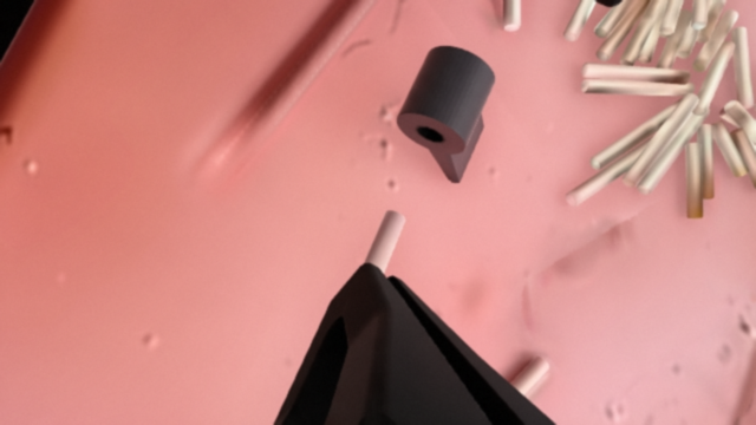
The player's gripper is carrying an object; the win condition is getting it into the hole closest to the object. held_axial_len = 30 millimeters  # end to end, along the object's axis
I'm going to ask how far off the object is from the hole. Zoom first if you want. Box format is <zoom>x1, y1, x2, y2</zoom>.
<zoom>270, 0, 580, 310</zoom>
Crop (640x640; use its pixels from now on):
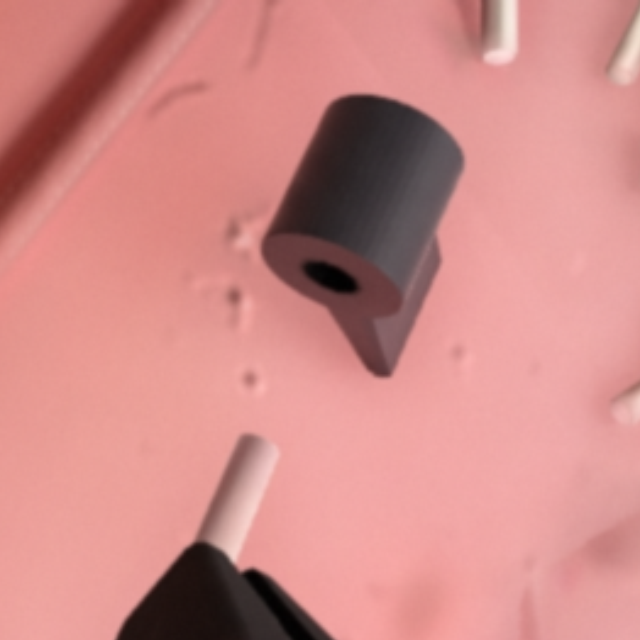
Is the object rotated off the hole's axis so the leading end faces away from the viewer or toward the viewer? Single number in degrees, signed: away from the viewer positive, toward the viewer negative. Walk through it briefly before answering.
If it were straight, the object would be seen about 75° from end-on
It's seen about 73° from end-on
Its tail end leans 75 - 73 = 2° toward the viewer, so its leading end points away from the viewer
So: +2
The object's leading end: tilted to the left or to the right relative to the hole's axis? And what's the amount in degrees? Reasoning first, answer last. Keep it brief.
Leading end at (259, 441)
10 mm back along its center line: (226, 522)
If it were straight, that would be at (222, 521)
The difference has a component of 3.2 px to the right
At about 9.15 px/mm, that's 3.2 / 9.15 = 0.3 mm
Its tail end leans asin(0.3 / 10) = 2° that way, so its leading end points to the left
So: 2° left
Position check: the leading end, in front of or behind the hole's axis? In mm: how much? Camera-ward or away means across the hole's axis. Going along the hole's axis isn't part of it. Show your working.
Leading end at (259, 441), hole at (330, 277)
Gap along the axis ≈ 28.2 mm
Pushed straight in, it lands at (357, 231)
Its miss has a component of 52.7 px toward the viewer
Scale that way ≈ 3.39 px/mm
Offset = 52.7 / 3.39 = 15.5 mm
So: 15.5 mm in front
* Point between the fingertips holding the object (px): (198, 598)
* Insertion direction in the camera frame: [0.41, -0.88, 0.25]
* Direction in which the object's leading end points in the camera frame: [0.38, -0.88, 0.28]
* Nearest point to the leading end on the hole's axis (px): (241, 468)
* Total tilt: 3°
